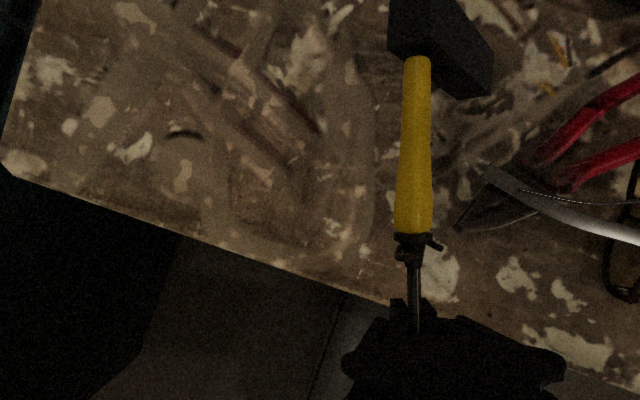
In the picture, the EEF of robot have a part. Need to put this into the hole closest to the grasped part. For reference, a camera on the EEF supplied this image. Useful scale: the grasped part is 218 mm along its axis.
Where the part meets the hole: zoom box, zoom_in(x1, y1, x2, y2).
zoom_in(300, 0, 470, 170)
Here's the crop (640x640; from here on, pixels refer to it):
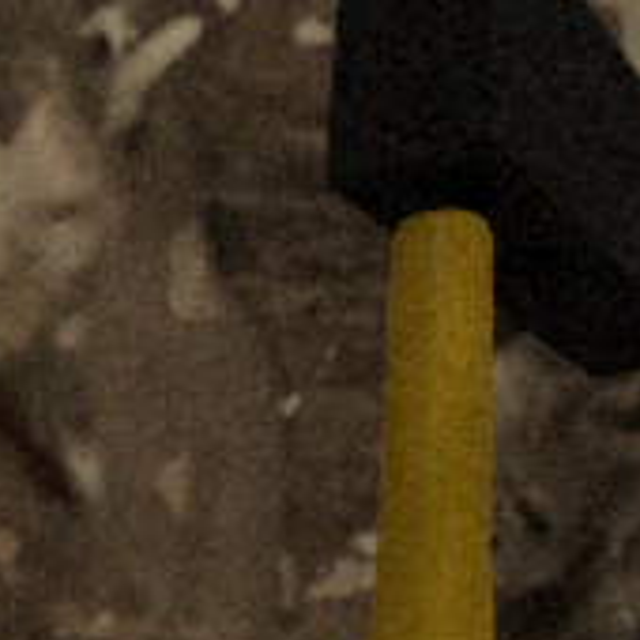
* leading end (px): (443, 225)
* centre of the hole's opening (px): (445, 196)
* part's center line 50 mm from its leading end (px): (435, 572)
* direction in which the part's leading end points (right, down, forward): [0.00, -1.00, -0.07]
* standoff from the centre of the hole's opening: 0.0041 m
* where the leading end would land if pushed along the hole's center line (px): (445, 196)
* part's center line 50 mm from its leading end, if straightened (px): (417, 569)
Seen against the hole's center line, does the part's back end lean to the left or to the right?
right
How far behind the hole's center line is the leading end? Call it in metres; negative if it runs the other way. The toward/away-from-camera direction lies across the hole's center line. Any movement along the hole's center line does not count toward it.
0.0001
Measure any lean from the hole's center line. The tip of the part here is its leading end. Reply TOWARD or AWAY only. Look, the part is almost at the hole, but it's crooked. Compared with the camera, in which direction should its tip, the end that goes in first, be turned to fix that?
AWAY
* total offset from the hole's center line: 0.0001 m
